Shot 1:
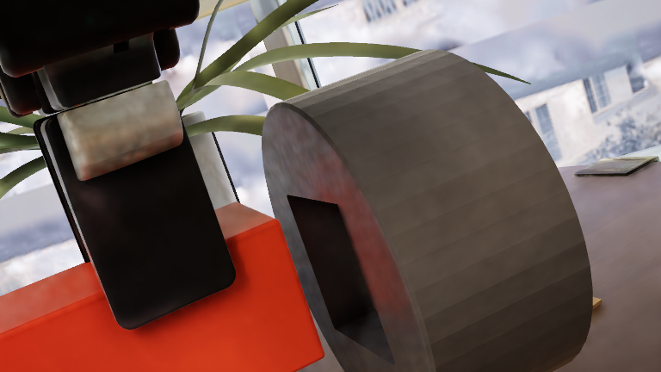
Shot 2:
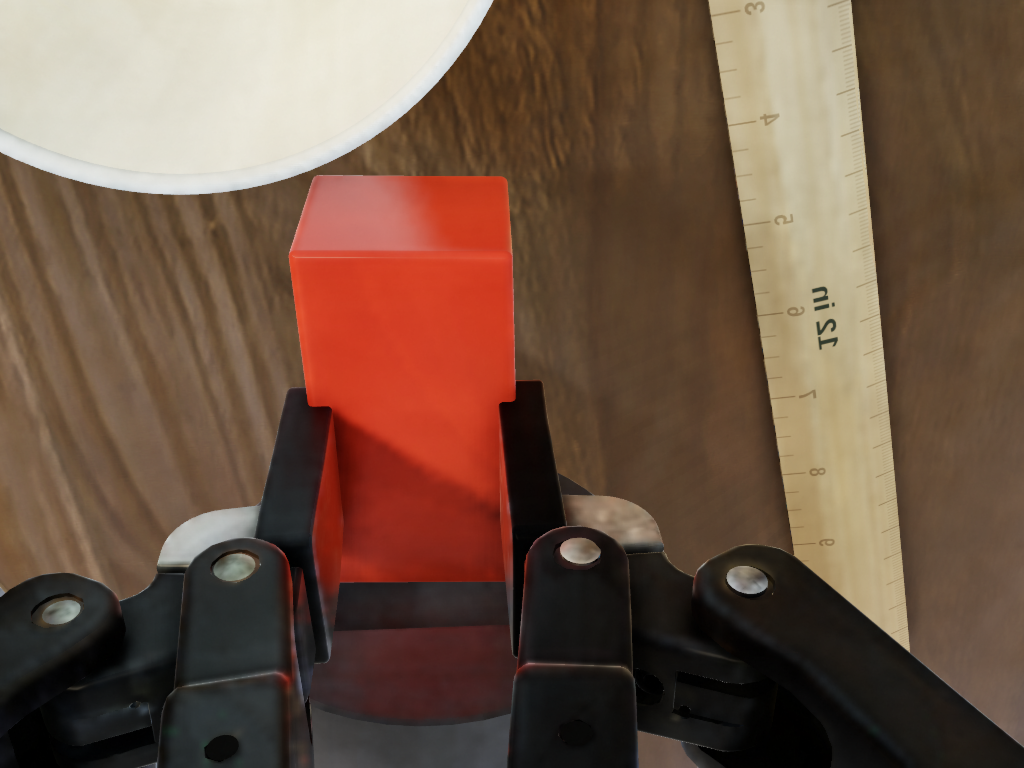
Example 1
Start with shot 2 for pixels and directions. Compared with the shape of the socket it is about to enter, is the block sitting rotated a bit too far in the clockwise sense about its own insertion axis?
Yes
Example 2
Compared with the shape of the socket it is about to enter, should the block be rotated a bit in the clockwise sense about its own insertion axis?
No
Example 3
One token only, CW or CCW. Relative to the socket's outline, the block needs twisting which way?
CCW
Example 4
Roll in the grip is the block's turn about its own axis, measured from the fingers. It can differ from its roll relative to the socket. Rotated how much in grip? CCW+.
-2°
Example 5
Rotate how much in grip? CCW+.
+2°
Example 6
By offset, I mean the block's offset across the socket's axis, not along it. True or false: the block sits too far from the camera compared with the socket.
False
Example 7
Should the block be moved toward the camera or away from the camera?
away from the camera
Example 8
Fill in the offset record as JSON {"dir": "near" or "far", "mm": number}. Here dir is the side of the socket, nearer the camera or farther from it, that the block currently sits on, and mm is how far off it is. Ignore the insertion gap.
{"dir": "near", "mm": 4.9}
